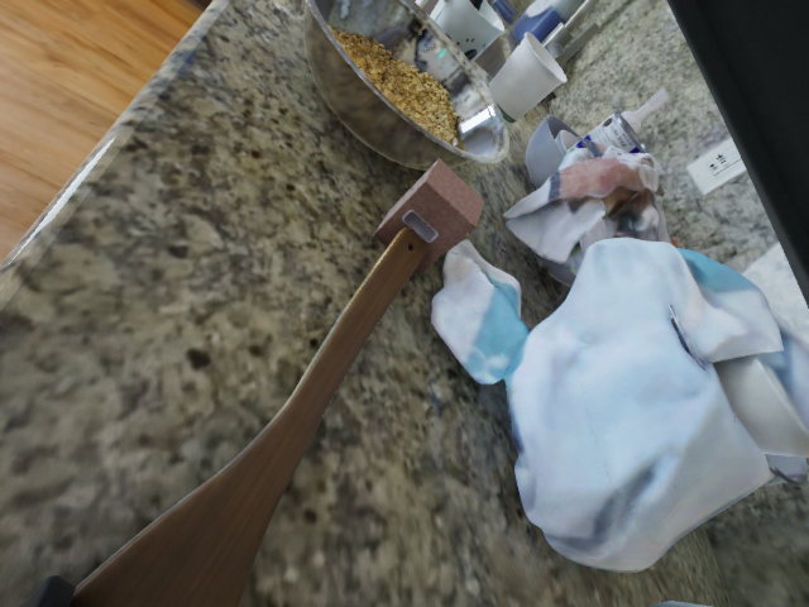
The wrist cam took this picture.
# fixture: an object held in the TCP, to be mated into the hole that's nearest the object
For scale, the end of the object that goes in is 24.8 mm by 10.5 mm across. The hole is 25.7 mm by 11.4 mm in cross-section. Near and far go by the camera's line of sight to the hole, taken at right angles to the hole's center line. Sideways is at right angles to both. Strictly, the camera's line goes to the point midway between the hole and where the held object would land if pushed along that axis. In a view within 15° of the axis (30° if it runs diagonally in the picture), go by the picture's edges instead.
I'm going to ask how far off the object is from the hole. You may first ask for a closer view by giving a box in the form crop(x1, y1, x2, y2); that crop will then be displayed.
crop(350, 210, 480, 340)
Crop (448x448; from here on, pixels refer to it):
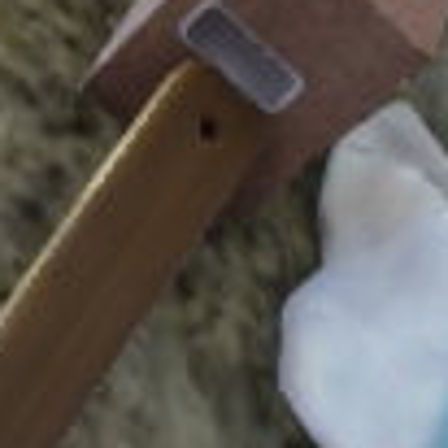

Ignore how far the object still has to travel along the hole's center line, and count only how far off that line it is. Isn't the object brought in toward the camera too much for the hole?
No

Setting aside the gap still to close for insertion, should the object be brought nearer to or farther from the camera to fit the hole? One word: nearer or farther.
nearer

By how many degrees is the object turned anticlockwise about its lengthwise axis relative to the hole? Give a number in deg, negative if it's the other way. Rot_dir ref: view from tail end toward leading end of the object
-8

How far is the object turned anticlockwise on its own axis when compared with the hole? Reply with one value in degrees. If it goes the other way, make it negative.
-8

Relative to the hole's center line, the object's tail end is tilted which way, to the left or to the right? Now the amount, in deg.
4 deg left
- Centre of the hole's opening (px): (240, 57)
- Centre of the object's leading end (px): (223, 96)
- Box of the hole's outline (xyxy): [180, 1, 300, 111]
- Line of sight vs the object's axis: 36 deg
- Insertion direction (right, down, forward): [0.28, -0.62, 0.73]
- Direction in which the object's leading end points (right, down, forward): [0.35, -0.60, 0.72]
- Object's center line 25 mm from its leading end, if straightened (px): (192, 156)
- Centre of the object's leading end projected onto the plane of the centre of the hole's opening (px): (226, 91)
